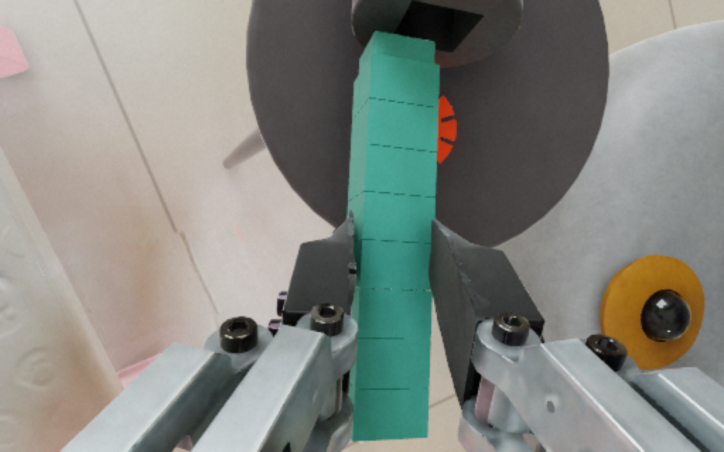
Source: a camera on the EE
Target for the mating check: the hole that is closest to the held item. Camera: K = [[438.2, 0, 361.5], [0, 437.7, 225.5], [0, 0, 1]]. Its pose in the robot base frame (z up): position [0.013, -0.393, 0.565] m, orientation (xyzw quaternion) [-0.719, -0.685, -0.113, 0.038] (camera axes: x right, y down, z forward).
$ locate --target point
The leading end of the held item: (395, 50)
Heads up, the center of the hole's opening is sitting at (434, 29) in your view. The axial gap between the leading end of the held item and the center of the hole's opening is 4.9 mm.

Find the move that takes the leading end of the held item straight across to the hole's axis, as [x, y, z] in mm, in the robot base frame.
[-0.1, 9.7, 6.9]

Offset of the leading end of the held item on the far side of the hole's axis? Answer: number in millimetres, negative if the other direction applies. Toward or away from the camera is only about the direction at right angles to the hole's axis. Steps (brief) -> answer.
Leading end at (395, 50), hole at (434, 29)
Gap along the axis ≈ 4.9 mm
Pushed straight in, it lands at (396, 35)
Its miss has a component of 6.7 px further from the camera
Scale that way ≈ 1.86 px/mm
Offset = 6.7 / 1.86 = 3.6 mm
So: 3.6

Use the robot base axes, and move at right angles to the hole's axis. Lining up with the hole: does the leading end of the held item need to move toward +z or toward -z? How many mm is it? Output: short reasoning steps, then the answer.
Move to the right ≈ 11.3 mm, along [0.07, 0.95, 0.31]
Move further from the camera ≈ -3.6 mm, along [0.24, 0.29, -0.93]
z: 11.3 × 0.31 + -3.6 × -0.93 = 6.9 mm
So: 6.9 mm +z

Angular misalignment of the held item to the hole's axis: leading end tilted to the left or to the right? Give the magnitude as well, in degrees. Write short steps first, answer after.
Leading end at (395, 50)
50 mm back along its center line: (388, 211)
If it were straight, that would be at (387, 210)
The difference has a component of 1.1 px to the right
At about 3.39 px/mm, that's 1.1 / 3.39 = 0.3 mm
Its tail end leans asin(0.3 / 50) = 0° that way
So: 0°

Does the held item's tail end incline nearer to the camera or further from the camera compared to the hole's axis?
Further

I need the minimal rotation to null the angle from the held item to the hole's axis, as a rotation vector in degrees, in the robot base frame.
[0, -1, -1]

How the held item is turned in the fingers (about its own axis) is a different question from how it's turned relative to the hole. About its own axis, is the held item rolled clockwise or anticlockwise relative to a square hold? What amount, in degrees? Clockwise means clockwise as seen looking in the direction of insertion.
13° clockwise

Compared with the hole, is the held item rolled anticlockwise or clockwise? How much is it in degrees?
2° clockwise

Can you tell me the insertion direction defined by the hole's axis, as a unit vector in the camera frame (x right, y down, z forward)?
[0.06, -0.99, 0.12]

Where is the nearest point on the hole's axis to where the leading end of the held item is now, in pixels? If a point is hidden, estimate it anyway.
(433, 44)
